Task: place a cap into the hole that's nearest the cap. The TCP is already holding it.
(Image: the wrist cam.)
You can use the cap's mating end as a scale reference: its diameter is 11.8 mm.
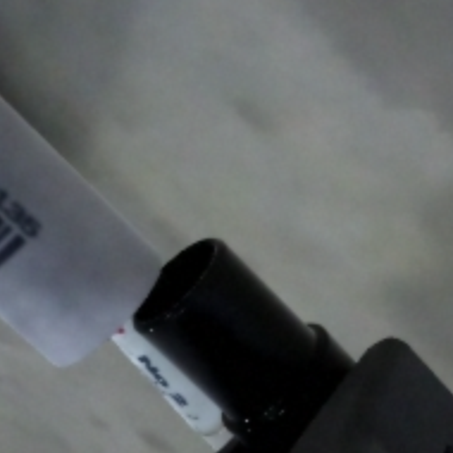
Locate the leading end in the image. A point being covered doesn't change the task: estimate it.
(174, 280)
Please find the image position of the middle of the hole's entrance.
(107, 308)
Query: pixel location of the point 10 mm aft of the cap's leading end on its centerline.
(244, 348)
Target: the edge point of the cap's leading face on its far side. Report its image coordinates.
(159, 268)
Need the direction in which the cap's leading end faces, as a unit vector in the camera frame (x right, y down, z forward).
[-0.65, -0.66, -0.39]
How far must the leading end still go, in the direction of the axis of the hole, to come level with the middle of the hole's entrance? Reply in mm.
2.9 mm
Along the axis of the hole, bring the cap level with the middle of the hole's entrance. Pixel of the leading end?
(153, 260)
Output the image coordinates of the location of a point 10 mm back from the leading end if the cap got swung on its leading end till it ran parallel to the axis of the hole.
(244, 349)
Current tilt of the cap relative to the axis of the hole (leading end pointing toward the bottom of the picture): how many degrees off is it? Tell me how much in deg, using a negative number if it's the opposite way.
0
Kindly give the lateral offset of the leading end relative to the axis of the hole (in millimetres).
6.1 mm
